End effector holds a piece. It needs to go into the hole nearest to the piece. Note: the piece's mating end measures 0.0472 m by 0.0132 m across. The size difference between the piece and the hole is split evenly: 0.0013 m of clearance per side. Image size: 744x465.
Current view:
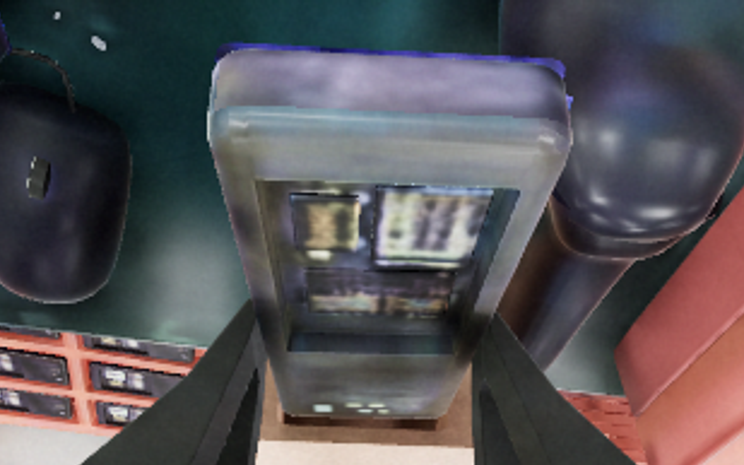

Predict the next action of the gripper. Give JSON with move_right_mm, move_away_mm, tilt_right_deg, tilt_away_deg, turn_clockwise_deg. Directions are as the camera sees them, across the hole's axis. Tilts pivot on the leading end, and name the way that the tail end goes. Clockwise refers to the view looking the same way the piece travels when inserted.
{"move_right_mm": 0.0, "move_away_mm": 0.0, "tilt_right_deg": 0, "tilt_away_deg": 17, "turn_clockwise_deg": 1}
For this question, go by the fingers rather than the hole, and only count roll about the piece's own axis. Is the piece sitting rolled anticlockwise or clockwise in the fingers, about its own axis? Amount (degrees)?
anticlockwise, 1 degree
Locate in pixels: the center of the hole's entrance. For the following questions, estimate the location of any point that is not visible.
(363, 406)
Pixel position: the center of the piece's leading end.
(364, 399)
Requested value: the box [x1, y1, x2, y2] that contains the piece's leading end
[286, 378, 440, 420]
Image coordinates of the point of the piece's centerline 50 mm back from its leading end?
(372, 319)
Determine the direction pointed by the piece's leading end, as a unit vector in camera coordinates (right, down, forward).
[-0.06, 0.36, 0.93]
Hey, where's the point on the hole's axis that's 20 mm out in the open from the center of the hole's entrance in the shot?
(368, 361)
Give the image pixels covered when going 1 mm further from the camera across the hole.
2.7
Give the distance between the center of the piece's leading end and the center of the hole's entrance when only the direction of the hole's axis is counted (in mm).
3 mm
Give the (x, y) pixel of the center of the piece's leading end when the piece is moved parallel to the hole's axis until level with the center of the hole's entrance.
(363, 406)
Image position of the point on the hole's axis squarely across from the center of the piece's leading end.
(364, 399)
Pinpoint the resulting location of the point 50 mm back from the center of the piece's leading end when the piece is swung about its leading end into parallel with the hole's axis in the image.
(380, 266)
